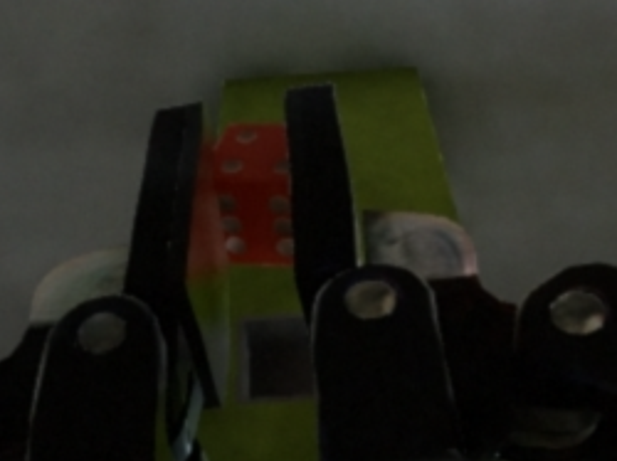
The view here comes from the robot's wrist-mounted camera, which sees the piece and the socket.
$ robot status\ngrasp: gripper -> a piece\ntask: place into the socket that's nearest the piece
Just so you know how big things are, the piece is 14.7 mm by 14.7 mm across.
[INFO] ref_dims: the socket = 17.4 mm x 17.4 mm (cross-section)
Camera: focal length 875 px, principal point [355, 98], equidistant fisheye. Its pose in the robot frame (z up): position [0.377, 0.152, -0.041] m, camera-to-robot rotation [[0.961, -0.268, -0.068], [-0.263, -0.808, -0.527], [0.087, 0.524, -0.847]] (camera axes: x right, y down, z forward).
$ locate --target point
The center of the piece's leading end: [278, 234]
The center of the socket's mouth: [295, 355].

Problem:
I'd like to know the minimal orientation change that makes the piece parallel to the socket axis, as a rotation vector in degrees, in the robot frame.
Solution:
[2, -1, -4]
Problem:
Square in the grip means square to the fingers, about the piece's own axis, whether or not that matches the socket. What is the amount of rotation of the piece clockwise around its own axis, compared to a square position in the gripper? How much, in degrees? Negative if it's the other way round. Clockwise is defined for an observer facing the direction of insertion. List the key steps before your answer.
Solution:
Across its leading end, its midline runs from [230, 232] to [327, 236]
Square in the fingers, that would run from [228, 240] to [328, 228]
So it's rolled about 15° clockwise
Final answer: +15
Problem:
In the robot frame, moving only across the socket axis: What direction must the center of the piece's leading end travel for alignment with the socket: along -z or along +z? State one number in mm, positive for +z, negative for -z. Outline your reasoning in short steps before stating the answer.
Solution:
Move right ≈ 0.4 mm, along [0.97, -0.23, -0.06]
Move to the far side ≈ 0.3 mm, along [-0.05, 0.01, -1.00]
z: 0.4 × -0.06 + 0.3 × -1.0 = -0.3 mm
Final answer: -0.3
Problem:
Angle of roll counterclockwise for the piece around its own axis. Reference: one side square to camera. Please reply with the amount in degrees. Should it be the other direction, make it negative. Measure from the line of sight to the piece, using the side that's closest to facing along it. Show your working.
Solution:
Across its leading end, its midline runs from [230, 232] to [327, 236]
Square to the camera, that would run from [228, 243] to [328, 224]
So it's rolled about 21° clockwise
Final answer: -21
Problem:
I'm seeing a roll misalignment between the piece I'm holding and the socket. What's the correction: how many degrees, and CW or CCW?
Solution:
14° CCW
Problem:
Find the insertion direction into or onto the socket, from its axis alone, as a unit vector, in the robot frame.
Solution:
[-0.23, -0.97, 0.00]
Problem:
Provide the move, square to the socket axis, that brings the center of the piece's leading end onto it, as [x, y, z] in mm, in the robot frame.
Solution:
[0.4, -0.1, -0.3]
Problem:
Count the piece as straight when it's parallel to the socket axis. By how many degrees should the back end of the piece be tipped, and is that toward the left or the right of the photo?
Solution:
4°, toward the right.
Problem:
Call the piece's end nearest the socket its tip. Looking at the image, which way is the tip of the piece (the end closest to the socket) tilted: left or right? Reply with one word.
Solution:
right
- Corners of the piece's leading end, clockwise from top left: [243, 202], [337, 205], [317, 270], [216, 265]
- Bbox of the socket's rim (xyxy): [242, 314, 351, 398]
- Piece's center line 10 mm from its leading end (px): [267, 178]
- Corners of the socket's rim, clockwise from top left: [243, 320], [344, 314], [351, 391], [242, 398]
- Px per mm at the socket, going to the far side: 4.5
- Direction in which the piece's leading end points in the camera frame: [0.10, 0.86, 0.50]
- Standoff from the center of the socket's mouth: 26.8 mm
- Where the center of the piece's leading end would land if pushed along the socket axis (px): [293, 356]
